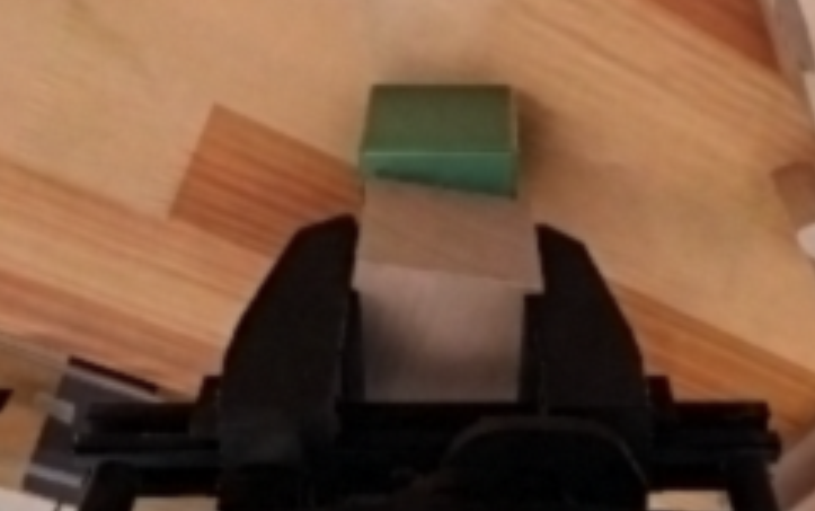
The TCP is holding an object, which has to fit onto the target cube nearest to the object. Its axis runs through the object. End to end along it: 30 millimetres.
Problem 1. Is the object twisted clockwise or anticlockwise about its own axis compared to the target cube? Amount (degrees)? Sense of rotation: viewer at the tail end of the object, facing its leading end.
clockwise, 10 deg
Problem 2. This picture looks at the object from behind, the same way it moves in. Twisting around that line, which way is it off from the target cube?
Clockwise.
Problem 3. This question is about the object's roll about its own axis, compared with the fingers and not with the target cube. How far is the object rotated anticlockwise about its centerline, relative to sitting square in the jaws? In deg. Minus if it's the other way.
-8
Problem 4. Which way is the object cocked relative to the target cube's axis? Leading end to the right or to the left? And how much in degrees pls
left, 1 deg
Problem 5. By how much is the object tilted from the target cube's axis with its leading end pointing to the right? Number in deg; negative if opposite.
-1
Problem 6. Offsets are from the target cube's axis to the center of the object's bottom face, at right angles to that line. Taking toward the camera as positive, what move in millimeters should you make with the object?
6.2 mm
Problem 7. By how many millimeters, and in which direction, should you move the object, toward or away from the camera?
6.2 mm toward the camera
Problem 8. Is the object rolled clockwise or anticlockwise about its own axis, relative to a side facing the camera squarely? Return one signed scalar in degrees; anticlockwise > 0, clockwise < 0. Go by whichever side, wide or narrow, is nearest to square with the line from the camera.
-8
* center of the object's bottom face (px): x=439, y=254
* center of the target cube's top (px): x=440, y=218
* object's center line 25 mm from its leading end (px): x=437, y=333
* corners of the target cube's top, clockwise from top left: x=356, y=148, x=518, y=149, x=515, y=282, x=368, y=282
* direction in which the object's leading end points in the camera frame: [-0.08, -0.57, 0.82]
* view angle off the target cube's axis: 32 deg
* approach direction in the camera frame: [-0.06, -0.61, 0.79]
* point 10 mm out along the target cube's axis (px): x=438, y=248
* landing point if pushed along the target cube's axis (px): x=439, y=246
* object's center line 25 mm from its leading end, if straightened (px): x=435, y=338
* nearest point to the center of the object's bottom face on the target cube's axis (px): x=439, y=226
